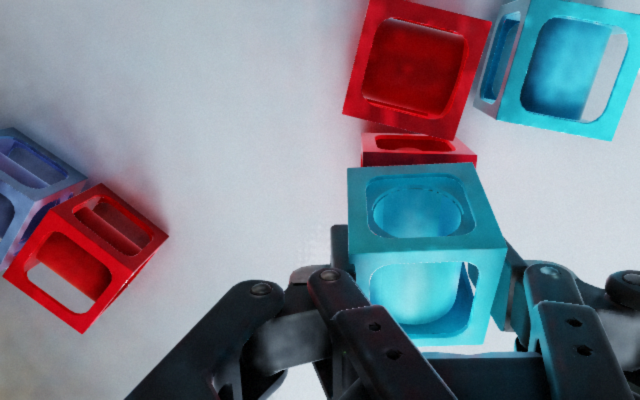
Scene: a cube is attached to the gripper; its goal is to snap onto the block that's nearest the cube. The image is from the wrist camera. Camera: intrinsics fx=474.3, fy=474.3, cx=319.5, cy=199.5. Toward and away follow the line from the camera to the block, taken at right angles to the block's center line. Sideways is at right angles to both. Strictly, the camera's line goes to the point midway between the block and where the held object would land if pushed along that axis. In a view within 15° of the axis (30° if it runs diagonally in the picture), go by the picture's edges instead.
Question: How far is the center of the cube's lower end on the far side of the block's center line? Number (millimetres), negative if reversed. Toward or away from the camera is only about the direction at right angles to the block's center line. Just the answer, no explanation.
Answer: -3.0

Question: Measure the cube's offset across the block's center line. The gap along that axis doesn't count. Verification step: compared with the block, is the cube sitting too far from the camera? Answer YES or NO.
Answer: NO

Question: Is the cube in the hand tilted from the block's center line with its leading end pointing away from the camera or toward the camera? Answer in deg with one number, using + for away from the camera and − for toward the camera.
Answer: -19

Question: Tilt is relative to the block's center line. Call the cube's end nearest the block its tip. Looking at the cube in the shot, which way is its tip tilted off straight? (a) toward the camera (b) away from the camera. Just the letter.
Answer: a

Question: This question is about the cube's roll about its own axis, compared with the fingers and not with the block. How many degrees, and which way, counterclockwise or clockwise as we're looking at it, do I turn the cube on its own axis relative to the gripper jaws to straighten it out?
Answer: 2 degrees clockwise

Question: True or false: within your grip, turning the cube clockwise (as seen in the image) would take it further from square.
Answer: False

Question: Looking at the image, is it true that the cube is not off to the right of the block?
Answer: Yes

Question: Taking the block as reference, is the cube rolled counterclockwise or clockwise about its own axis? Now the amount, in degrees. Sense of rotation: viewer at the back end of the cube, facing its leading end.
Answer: 2 degrees counterclockwise

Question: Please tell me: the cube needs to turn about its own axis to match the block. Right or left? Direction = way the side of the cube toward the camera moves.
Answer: right
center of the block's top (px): (416, 207)
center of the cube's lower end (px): (405, 213)
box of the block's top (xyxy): [359, 152, 478, 259]
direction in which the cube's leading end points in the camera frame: [0.00, -0.60, 0.80]
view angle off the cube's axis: 40 degrees
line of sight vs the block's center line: 20 degrees
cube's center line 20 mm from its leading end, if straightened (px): (411, 232)
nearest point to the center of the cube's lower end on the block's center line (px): (419, 216)
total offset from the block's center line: 5.5 mm
